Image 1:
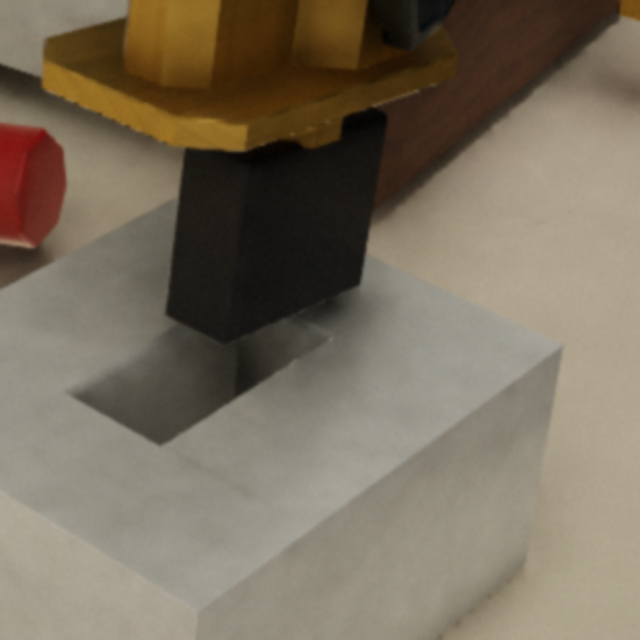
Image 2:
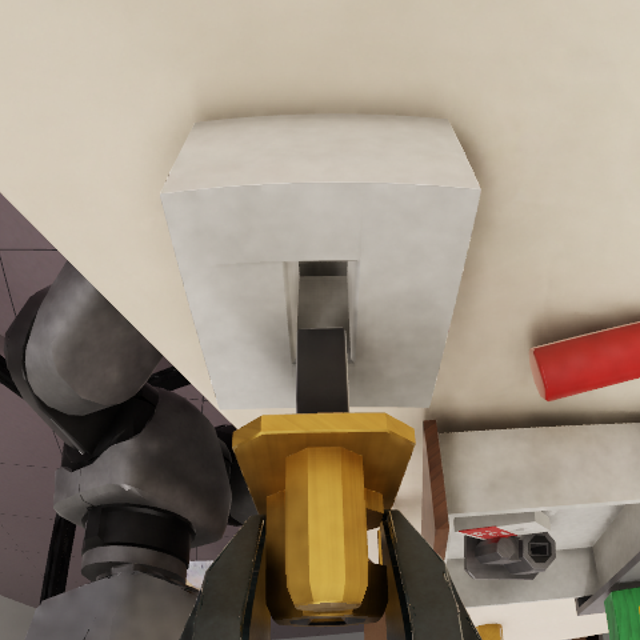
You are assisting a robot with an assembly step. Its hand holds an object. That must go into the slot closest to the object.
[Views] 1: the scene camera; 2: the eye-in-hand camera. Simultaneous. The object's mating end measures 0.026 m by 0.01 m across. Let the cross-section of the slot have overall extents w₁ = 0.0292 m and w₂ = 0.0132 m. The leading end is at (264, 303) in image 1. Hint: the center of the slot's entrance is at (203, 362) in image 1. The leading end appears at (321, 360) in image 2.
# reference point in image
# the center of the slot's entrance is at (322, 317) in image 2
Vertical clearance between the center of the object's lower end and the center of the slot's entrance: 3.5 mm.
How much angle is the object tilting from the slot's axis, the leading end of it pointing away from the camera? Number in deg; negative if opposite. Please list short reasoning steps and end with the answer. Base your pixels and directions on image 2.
If it were straight, the object would be seen about 48° from end-on
It's seen about 55° from end-on
Its rear end leans 55 - 48 = 7° away from the camera, so its leading end points towards the camera
Final answer: -7

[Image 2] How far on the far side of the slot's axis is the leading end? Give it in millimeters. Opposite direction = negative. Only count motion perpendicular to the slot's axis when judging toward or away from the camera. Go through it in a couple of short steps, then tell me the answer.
Image 2: leading end at (321, 360), slot at (322, 317)
Image 1: leading end at (264, 303), slot at (203, 362)
Let g be the gap along the axis, d the offset away from image 2's camera, and s the offset to the right in image 2
s ≈ -0.2 mm
In image 2 it looks 9.9 mm out along the axis: 0.69 g + 0.73 d = 9.9
In image 1 it looks 6.8 mm across the axis (right is positive): 0.65 d - 0.76 s = 6.8
Solving: g = 3.5 mm, d = 10.2 mm
Final answer: +10.2

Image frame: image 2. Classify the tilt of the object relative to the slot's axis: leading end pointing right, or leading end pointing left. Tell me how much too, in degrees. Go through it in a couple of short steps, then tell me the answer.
Leading end at (321, 360)
50 mm back along its center line: (326, 584)
If it were straight, that would be at (321, 576)
The difference has a component of 5.0 px right
At about 5.47 px/mm, that's 5.0 / 5.47 = 0.9 mm
Its rear end leans asin(0.9 / 50) = 1° that way, so its leading end points left
Final answer: left, 1 degree

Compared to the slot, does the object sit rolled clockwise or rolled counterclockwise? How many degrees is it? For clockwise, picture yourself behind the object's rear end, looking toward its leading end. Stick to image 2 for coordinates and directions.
clockwise, 1 degree
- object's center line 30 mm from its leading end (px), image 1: (297, 63)
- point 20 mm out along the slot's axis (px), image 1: (210, 212)
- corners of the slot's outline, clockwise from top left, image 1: (68, 391), (240, 289), (331, 334), (161, 443)
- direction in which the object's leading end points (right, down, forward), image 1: [-0.10, 0.87, 0.48]
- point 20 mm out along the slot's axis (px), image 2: (322, 389)
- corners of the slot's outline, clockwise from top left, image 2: (284, 263), (357, 261), (353, 362), (293, 363)
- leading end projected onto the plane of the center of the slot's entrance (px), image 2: (321, 349)
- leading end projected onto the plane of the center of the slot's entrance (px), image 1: (262, 328)
